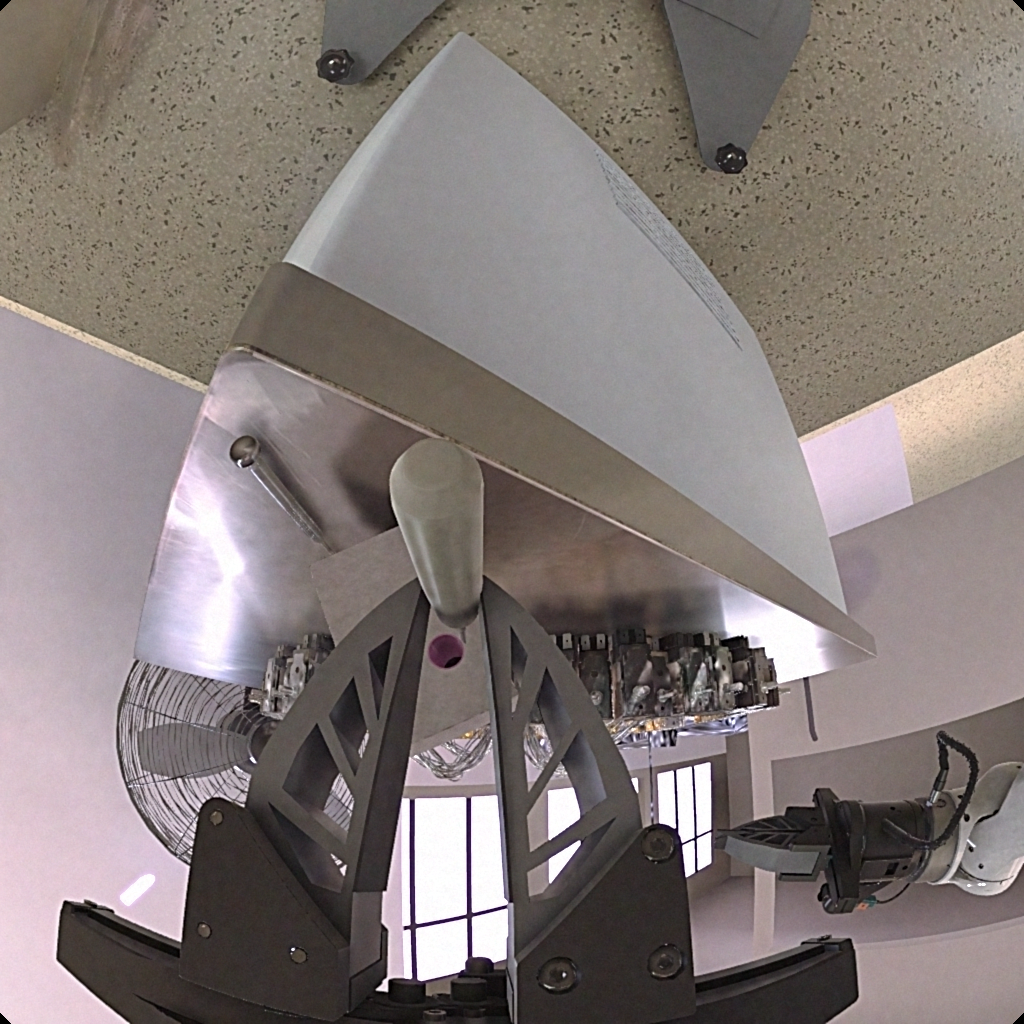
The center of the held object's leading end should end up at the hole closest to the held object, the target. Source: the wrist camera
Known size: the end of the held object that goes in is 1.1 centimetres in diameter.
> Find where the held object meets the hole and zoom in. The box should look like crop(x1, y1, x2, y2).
crop(400, 580, 530, 710)
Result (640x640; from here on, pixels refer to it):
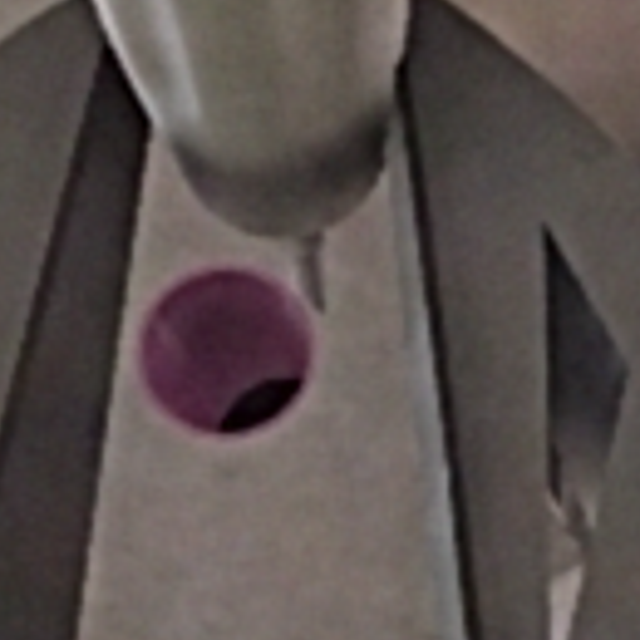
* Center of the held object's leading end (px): (314, 305)
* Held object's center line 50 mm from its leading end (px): (266, 45)
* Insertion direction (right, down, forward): [0.00, 0.47, 0.89]
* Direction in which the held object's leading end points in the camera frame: [-0.05, 0.48, 0.88]
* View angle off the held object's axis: 14°
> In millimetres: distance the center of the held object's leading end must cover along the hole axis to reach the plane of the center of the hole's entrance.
Can't tell exactly when looking along the axis: roughly 0 to 18 mm. A look from the side would help.
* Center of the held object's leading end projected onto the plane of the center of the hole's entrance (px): (334, 353)
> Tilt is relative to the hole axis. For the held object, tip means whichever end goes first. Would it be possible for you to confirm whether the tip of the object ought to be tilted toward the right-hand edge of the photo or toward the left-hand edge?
It ought to be tilted toward the right-hand edge.
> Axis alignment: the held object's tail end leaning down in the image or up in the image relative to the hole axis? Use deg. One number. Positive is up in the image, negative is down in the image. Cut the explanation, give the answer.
1
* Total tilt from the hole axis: 3°
